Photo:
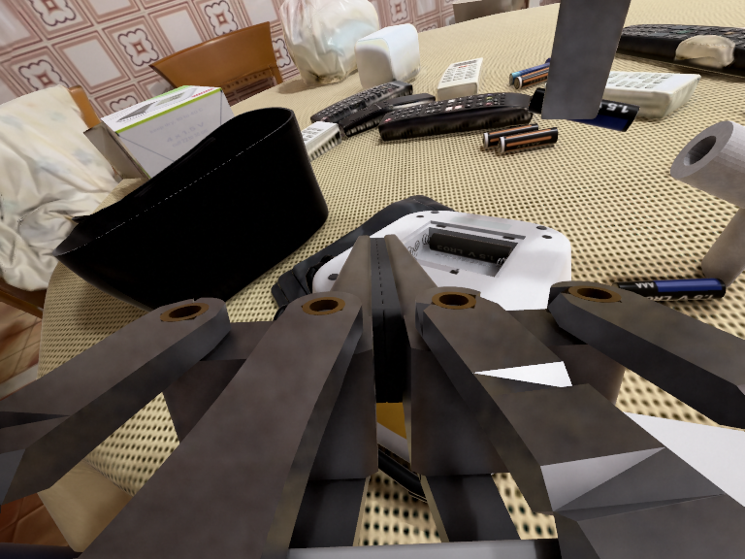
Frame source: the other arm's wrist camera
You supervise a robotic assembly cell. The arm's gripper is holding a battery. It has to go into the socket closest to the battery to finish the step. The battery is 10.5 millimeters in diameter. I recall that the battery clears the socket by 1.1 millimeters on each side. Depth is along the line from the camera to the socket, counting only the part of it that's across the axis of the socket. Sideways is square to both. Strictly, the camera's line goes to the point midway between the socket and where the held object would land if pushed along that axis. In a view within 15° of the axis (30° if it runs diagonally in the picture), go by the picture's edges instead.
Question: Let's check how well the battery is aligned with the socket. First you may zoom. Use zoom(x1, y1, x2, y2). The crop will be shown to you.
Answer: zoom(555, 80, 745, 270)
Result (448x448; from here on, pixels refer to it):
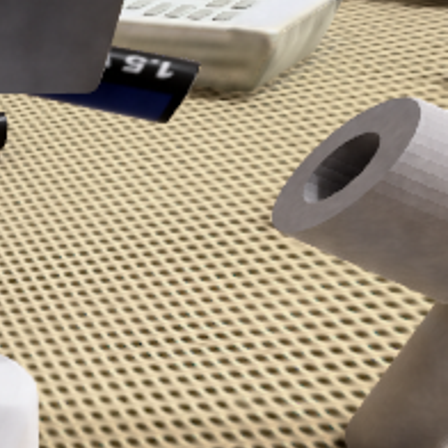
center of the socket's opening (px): (340, 167)
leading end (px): (185, 94)
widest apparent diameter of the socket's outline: 99 px
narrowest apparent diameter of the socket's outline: 35 px
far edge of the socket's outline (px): (323, 160)
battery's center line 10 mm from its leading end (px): (125, 82)
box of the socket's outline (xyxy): [303, 131, 380, 202]
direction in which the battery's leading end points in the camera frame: [0.83, 0.42, -0.37]
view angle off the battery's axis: 85 degrees
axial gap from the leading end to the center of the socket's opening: 30 mm
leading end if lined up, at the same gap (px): (184, 101)
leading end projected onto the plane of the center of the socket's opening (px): (339, 159)

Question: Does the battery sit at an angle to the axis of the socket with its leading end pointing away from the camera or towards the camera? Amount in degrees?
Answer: 14 degrees towards

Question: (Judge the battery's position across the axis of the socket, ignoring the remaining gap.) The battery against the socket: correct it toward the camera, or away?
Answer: toward the camera

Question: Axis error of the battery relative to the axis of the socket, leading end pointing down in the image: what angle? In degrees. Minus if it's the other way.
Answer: -11
